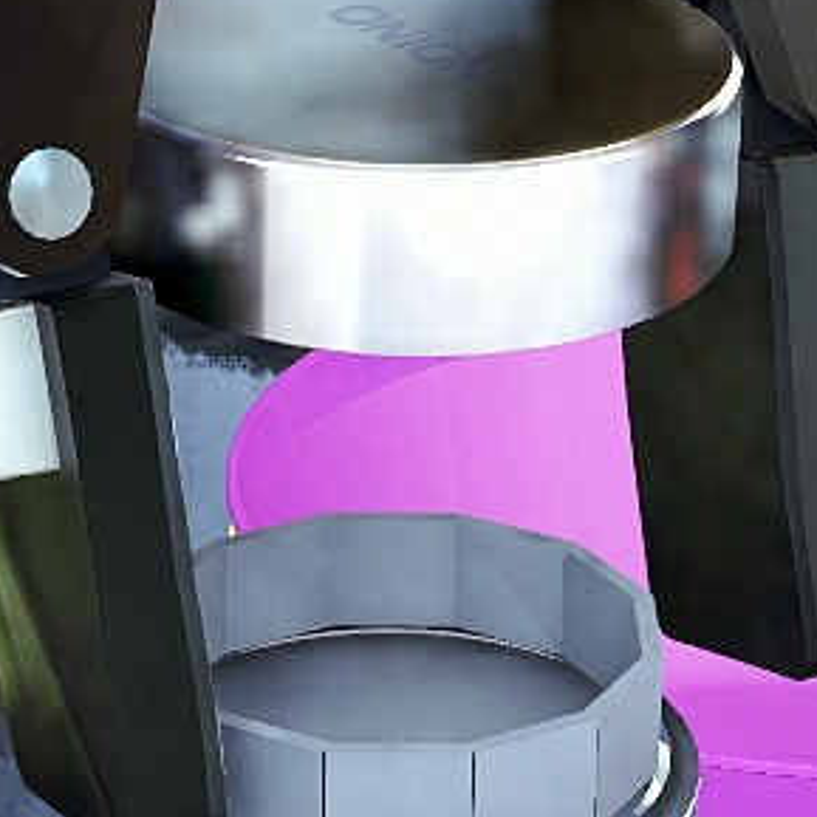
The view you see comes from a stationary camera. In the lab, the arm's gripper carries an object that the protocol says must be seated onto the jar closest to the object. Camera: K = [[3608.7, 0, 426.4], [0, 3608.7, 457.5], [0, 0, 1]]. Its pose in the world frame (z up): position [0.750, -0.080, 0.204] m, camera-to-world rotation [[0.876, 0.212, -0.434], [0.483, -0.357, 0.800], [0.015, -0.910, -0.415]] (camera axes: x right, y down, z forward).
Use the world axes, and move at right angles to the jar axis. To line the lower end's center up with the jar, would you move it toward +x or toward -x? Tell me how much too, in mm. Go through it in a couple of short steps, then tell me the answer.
Move to the right ≈ -0.6 mm, along [0.88, 0.48, 0.00]
Move away from the viewer ≈ -3.6 mm, along [-0.48, 0.88, 0.00]
x: -0.6 × 0.88 + -3.6 × -0.48 = 1.2 mm
So: +x, 1.2 mm

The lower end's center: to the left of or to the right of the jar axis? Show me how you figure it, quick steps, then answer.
Lower end at (410, 223), jar at (396, 625)
Gap along the axis ≈ 28.5 mm
Pushed straight on, it lands at (405, 601)
Its miss has a component of 8.7 px to the right
Scale that way ≈ 14.27 px/mm
Offset = 8.7 / 14.27 = 0.6 mm
So: right

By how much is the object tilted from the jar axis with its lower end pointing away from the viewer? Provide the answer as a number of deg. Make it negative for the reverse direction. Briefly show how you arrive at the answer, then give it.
Lower end at (410, 223)
10 mm back along its center line: (412, 83)
If it were straight, that would be at (412, 81)
The difference has a component of 1.5 px toward the viewer
At about 4.84 px/mm, that's 1.5 / 4.84 = 0.3 mm
Its back end leans asin(0.3 / 10) = 2° that way, so its lower end points away from the viewer
So: 2

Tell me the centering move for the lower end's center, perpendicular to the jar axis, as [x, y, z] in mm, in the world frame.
[1.2, -3.5, 0.0]

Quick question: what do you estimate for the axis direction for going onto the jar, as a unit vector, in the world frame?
[0.00, 0.00, -1.00]

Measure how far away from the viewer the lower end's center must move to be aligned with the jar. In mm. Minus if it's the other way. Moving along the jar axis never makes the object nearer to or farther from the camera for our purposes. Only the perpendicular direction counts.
-3.6

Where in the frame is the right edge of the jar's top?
(665, 628)

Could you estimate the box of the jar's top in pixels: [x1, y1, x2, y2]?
[129, 511, 664, 754]

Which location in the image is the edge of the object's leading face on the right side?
(732, 228)

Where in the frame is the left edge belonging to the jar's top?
(126, 621)

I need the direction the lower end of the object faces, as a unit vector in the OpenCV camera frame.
[-0.02, 0.90, 0.44]

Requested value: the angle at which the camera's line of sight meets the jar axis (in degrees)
63°

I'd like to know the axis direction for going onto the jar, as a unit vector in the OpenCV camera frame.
[-0.01, 0.91, 0.41]

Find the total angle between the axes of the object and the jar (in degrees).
2°
